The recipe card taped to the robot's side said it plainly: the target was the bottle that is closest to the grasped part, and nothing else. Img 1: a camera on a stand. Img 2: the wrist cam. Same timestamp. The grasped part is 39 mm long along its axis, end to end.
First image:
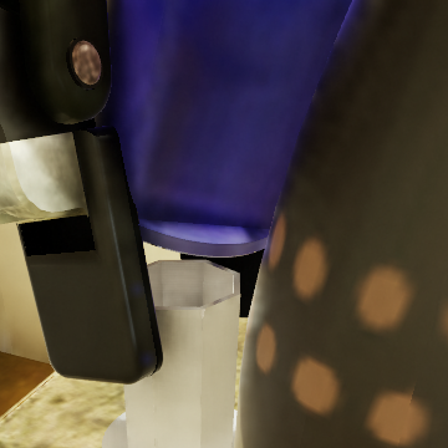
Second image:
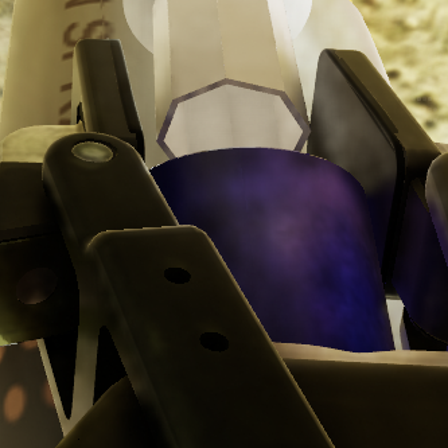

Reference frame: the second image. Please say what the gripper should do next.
Tilt the grasped part's back end 15° toward the viewer, pivoting on its leading end. Then push it straight on.
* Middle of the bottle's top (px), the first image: [179, 283]
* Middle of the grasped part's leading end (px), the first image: [180, 203]
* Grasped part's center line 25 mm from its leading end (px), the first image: [221, 36]
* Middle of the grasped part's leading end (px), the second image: [239, 207]
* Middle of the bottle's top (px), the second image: [232, 136]
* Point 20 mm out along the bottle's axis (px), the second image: [243, 236]
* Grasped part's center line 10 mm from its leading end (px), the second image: [246, 274]
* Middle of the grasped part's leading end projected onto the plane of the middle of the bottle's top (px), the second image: [231, 138]
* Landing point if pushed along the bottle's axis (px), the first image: [181, 283]

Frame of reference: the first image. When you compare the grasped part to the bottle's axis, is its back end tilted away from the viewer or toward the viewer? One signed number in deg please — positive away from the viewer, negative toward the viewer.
-7

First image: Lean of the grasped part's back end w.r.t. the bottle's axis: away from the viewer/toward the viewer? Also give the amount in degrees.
Toward, 7°

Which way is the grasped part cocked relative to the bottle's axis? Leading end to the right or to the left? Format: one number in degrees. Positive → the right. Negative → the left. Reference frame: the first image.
-14

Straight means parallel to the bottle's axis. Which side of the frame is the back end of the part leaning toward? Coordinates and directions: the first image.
Right
